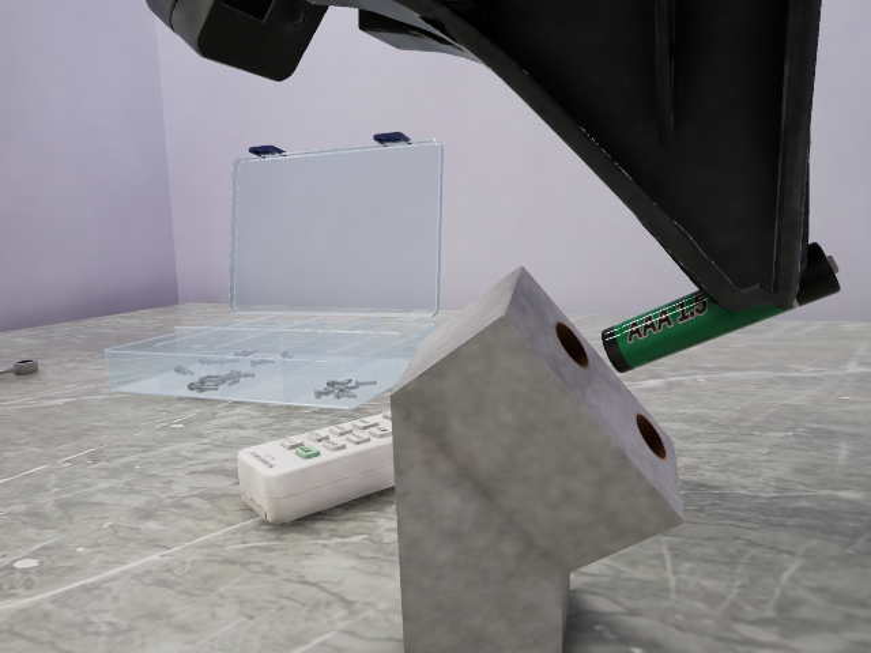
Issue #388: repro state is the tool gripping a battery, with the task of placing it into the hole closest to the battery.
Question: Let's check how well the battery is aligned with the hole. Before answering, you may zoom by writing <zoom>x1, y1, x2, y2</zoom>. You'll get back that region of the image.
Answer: <zoom>550, 240, 800, 490</zoom>
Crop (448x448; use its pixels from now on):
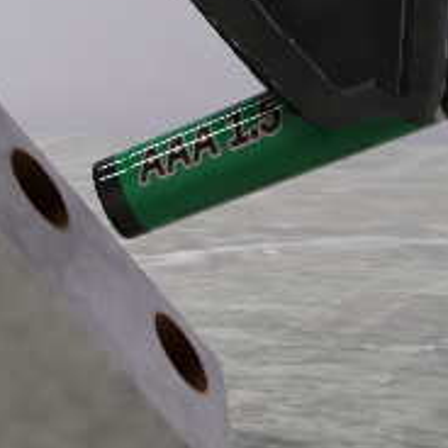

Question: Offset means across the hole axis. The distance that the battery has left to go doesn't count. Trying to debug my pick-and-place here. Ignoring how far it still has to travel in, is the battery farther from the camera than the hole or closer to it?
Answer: Closer

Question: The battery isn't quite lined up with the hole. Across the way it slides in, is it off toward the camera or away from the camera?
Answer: toward

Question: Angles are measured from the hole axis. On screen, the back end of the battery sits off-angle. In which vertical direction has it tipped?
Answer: Down

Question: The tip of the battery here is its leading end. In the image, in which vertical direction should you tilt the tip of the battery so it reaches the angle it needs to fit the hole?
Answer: Down

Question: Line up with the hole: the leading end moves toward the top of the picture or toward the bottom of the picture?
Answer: Up

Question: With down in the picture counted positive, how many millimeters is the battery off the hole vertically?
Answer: 5.9 mm

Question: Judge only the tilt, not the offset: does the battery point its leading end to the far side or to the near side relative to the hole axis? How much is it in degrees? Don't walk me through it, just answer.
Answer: 2 degrees to the near side

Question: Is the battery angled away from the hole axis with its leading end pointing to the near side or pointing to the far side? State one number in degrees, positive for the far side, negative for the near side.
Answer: -2
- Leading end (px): x=107, y=202
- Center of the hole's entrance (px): x=39, y=188
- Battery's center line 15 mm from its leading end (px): x=229, y=154
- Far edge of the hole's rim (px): x=52, y=181
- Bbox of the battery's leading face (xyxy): [87, 163, 127, 242]
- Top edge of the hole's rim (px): x=14, y=150
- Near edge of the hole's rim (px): x=26, y=195
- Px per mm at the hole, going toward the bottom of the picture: 7.9
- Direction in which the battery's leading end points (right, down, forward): [-0.80, 0.39, 0.46]
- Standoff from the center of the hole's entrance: 7.5 mm
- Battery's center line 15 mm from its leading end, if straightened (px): x=218, y=135
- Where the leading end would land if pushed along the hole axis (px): x=56, y=233
